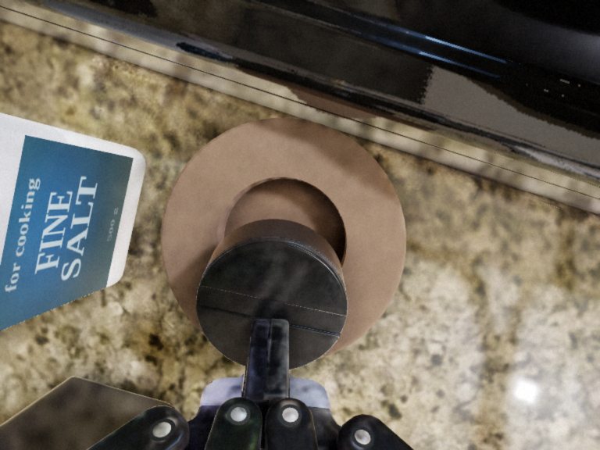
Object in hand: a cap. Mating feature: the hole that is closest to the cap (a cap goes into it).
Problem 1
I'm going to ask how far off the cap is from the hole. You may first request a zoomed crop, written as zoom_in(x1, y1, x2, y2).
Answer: zoom_in(110, 100, 410, 400)
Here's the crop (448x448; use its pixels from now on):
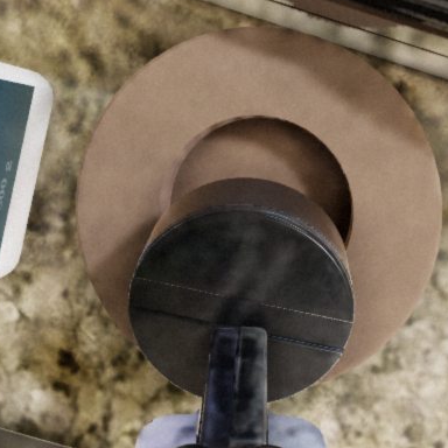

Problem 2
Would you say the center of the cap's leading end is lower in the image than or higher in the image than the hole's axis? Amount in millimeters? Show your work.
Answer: Leading end at [246, 270], hole at [255, 213]
Gap along the axis ≈ 8.7 mm
Pushed straight in, it lands at [250, 264]
Its miss has a component of 51.1 px toward the bottom of the picture
Scale that way ≈ 3.46 px/mm
Offset = 51.1 / 3.46 = 14.8 mm
Answer: lower, 14.8 mm

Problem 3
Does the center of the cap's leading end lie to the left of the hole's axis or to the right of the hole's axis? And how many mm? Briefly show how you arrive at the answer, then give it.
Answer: Leading end at [246, 270], hole at [255, 213]
Gap along the axis ≈ 8.7 mm
Pushed straight in, it lands at [250, 264]
Its miss has a component of 4.9 px to the left
Scale that way ≈ 3.47 px/mm
Offset = 4.9 / 3.47 = 1.4 mm
Answer: left, 1.4 mm

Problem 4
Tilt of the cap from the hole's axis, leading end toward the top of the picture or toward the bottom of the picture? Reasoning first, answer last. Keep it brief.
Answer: Leading end at [246, 270]
20 mm back along its center line: [241, 312]
If it were straight, that would be at [235, 287]
The difference has a component of 25.6 px toward the bottom of the picture
At about 4.09 px/mm, that's 25.6 / 4.09 = 6.3 mm
Its rear end leans asin(6.3 / 20) = 18° that way, so its leading end points toward the top of the picture
Answer: up

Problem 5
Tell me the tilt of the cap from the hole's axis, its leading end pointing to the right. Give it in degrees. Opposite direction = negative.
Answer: -3

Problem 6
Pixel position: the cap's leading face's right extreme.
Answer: [347, 269]

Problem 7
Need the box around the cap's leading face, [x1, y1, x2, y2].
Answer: [146, 176, 347, 354]

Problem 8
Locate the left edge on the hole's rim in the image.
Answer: [158, 213]

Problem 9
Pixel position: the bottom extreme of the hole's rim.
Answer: [255, 310]

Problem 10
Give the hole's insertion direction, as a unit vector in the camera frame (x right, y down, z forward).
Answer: [0.07, -0.06, 1.00]

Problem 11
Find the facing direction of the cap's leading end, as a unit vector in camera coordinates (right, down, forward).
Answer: [0.01, -0.37, 0.93]

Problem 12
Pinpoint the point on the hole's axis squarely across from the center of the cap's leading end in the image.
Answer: [251, 217]
